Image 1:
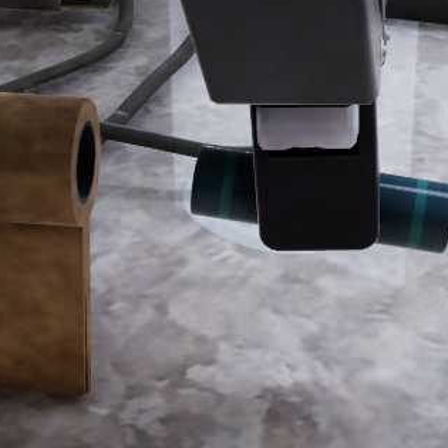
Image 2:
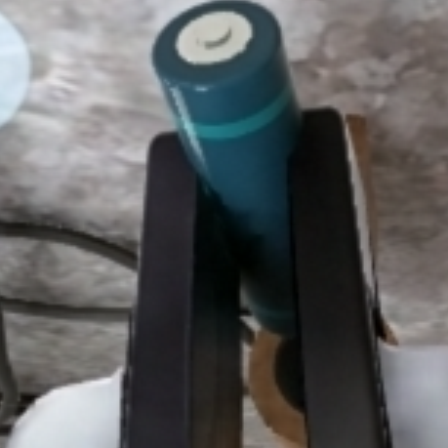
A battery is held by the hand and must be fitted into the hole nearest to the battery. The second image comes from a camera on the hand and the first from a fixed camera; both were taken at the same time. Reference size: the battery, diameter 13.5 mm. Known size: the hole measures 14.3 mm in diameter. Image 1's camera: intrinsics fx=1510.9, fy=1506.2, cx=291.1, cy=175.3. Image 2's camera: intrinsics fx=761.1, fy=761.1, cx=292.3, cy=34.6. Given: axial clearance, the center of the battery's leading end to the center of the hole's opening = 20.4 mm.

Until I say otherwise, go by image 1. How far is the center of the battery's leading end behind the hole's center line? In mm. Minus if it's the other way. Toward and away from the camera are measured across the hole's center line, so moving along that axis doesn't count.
2.8

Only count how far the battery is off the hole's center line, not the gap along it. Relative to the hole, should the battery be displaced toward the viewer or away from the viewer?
Toward the viewer

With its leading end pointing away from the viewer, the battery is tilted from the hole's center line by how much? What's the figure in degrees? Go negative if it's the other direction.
-5

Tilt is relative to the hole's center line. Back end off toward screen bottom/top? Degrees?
Toward screen bottom, 5°
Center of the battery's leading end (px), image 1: [193, 179]
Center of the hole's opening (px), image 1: [86, 162]
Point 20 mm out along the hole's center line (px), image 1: [190, 169]
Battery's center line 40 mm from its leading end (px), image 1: [401, 211]
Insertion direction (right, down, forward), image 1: [-0.99, -0.06, 0.09]
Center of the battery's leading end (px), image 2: [295, 294]
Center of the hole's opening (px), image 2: [323, 364]
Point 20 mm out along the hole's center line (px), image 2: [307, 315]
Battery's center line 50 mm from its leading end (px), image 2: [212, 32]
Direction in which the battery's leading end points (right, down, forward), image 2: [0.17, 0.74, 0.65]
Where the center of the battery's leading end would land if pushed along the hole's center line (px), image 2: [312, 345]
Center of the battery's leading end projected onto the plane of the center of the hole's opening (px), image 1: [88, 172]
